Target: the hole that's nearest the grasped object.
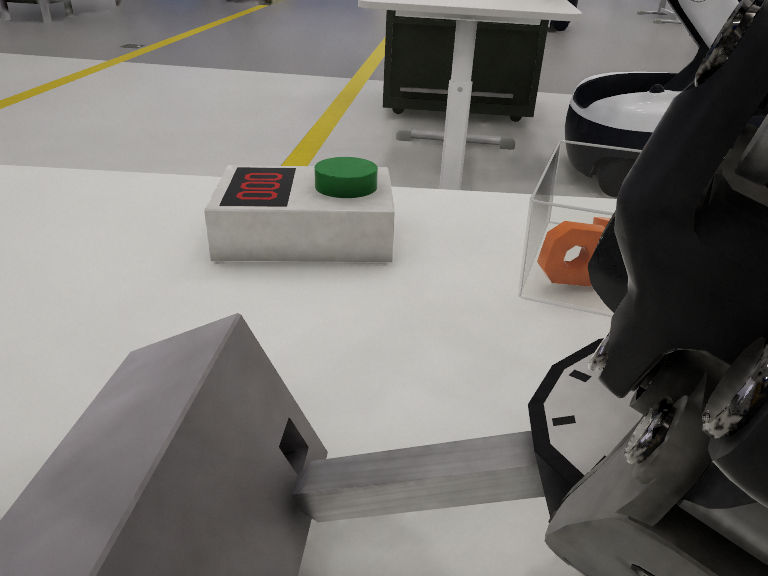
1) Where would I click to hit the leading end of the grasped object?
(297, 493)
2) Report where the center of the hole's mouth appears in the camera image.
(294, 447)
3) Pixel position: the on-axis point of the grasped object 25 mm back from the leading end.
(412, 478)
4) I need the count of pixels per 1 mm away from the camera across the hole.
2.2
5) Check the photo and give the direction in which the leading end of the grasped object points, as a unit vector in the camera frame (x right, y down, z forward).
[-0.95, 0.19, 0.23]
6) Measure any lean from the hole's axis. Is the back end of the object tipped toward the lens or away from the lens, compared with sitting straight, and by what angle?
Away from the lens, 4.5°
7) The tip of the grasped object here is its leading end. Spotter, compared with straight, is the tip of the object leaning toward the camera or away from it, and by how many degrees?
Toward the camera, 4.5°
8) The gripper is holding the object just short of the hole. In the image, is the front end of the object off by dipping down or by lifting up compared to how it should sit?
up
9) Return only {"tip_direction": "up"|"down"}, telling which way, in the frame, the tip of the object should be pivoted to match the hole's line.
{"tip_direction": "down"}
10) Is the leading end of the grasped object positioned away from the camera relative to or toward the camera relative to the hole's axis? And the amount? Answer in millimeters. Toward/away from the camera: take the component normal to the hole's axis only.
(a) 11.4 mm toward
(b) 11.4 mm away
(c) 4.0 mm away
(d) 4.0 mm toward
d
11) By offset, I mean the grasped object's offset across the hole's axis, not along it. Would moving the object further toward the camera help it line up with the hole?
No
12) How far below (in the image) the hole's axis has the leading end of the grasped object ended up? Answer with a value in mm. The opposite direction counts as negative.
9.5
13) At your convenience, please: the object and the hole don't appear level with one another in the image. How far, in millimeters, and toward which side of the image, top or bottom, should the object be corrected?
Toward the top, 9.5 mm
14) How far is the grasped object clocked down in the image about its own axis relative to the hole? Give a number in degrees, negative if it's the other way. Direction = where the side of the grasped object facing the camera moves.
3.0
